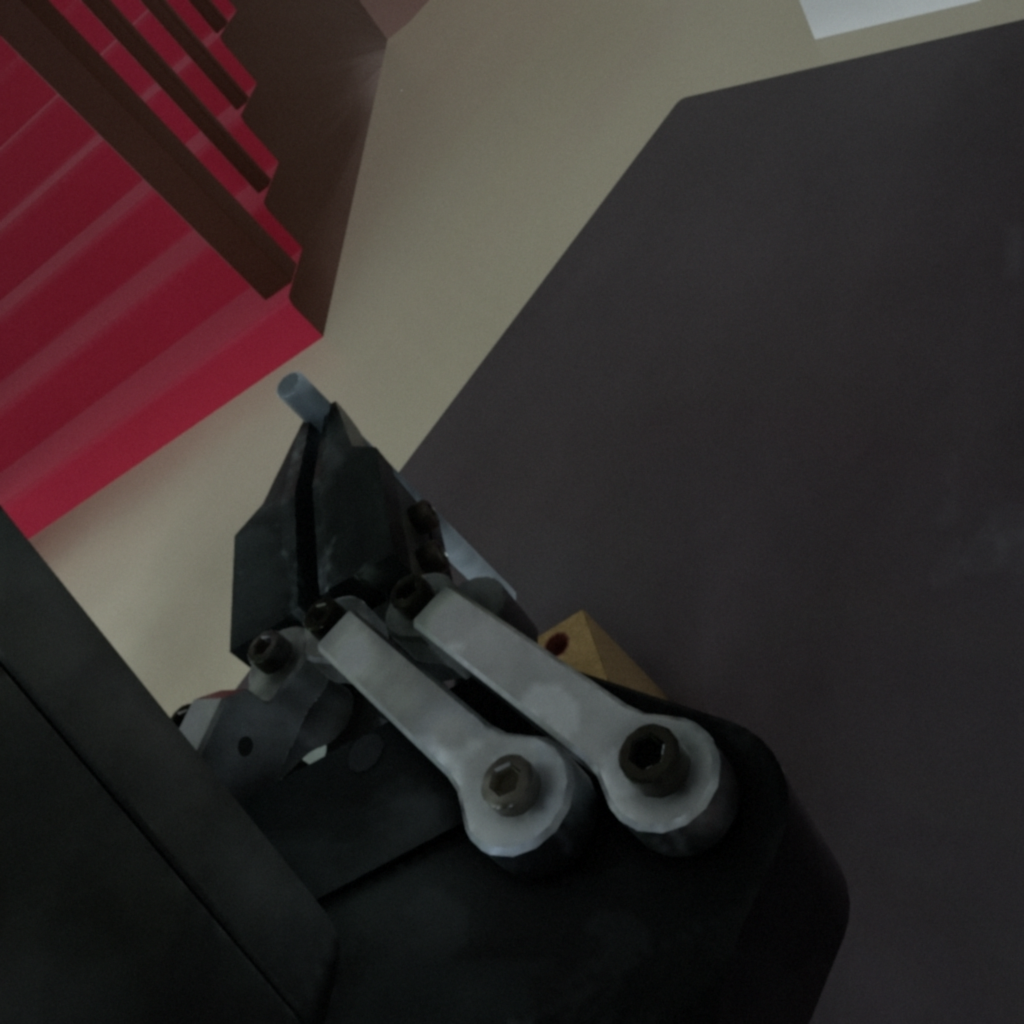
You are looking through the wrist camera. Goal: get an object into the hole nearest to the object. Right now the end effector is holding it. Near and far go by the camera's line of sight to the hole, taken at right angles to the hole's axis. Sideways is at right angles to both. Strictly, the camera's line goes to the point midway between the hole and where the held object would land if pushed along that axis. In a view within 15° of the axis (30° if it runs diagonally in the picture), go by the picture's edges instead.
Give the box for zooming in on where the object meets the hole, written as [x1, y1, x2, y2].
[410, 500, 600, 690]
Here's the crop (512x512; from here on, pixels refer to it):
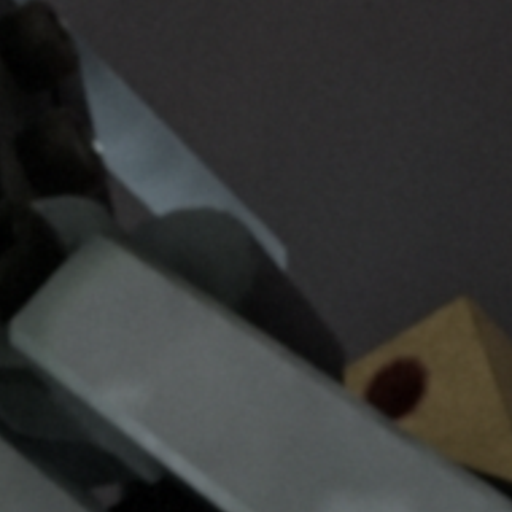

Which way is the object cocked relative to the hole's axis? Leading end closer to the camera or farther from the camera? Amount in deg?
farther, 11 degrees

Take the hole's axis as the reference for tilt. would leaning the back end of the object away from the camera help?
yes

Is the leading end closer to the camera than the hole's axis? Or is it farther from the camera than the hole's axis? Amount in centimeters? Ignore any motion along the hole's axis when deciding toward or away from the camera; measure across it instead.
farther, 0.44 cm

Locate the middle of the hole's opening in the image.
(395, 391)

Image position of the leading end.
(260, 268)

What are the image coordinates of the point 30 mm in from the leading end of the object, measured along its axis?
(107, 117)

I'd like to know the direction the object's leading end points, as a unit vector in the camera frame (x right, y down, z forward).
[0.44, 0.51, 0.74]

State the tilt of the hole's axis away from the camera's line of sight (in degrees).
46 degrees

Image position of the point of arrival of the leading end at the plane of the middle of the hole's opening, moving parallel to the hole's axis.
(370, 373)
